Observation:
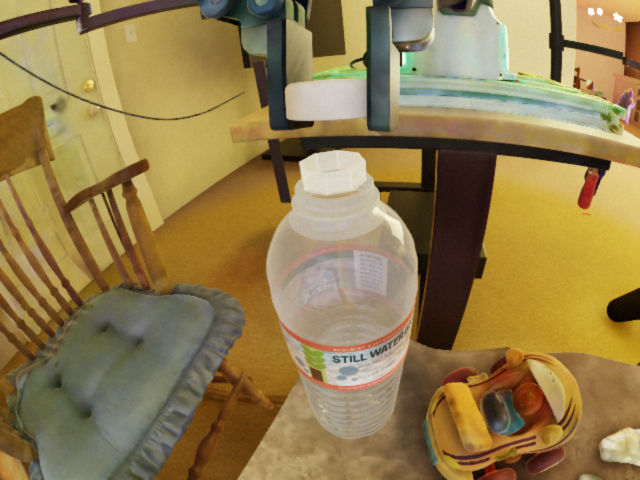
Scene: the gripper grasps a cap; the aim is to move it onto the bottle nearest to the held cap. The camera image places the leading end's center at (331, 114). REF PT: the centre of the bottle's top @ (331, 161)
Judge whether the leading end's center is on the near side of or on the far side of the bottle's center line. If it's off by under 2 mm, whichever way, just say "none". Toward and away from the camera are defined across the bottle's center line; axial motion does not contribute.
none
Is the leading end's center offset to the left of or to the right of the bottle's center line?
Right
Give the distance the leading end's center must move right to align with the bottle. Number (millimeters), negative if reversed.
-1.6
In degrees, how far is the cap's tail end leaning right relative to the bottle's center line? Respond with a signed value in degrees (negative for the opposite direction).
3
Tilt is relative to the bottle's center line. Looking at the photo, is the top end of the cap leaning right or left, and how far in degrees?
Right, 3°
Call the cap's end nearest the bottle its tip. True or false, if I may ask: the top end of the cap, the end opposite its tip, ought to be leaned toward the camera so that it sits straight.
True
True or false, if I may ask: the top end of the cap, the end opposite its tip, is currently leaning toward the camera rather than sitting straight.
False
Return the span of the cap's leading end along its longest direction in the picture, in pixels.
90 px
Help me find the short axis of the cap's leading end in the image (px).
10 px
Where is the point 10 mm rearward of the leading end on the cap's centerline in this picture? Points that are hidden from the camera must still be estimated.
(329, 83)
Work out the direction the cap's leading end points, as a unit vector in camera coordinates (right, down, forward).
[0.07, 0.86, 0.51]
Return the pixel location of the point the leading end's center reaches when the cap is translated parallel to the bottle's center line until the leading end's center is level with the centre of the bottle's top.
(336, 161)
